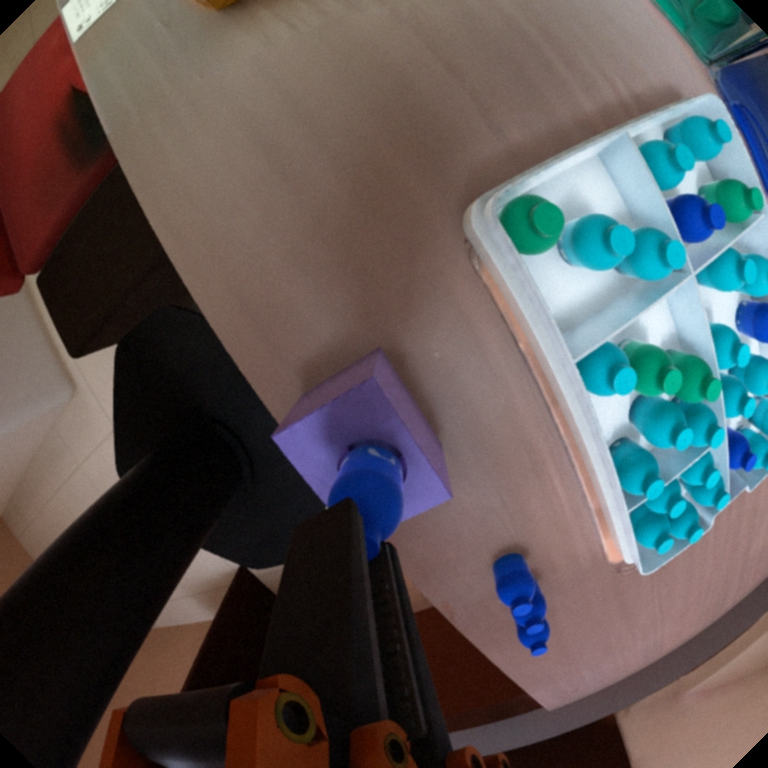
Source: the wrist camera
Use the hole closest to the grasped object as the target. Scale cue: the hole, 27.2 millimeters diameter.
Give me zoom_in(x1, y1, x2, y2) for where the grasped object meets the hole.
zoom_in(290, 410, 420, 540)
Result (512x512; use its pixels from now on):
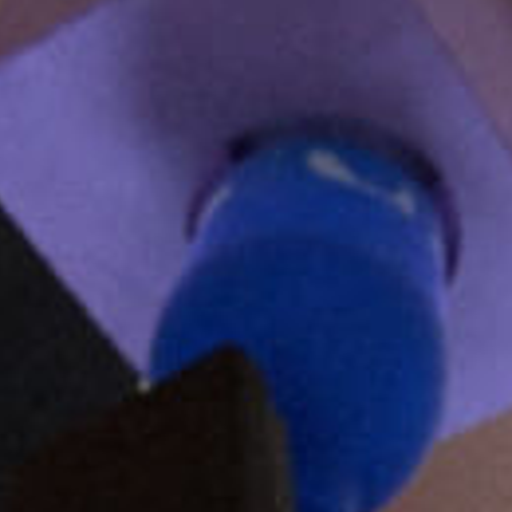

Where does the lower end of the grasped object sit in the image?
(323, 239)

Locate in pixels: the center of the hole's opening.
(323, 236)

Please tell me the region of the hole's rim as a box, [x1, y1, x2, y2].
[185, 114, 461, 346]

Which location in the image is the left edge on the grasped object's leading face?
(203, 220)

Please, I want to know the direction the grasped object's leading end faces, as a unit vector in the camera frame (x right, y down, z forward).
[0.07, -0.35, 0.93]

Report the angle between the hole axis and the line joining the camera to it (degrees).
32.3°

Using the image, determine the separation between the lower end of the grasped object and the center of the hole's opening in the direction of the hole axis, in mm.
0.9 mm

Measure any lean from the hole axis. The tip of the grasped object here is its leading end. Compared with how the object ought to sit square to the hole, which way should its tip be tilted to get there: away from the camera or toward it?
Away from the camera
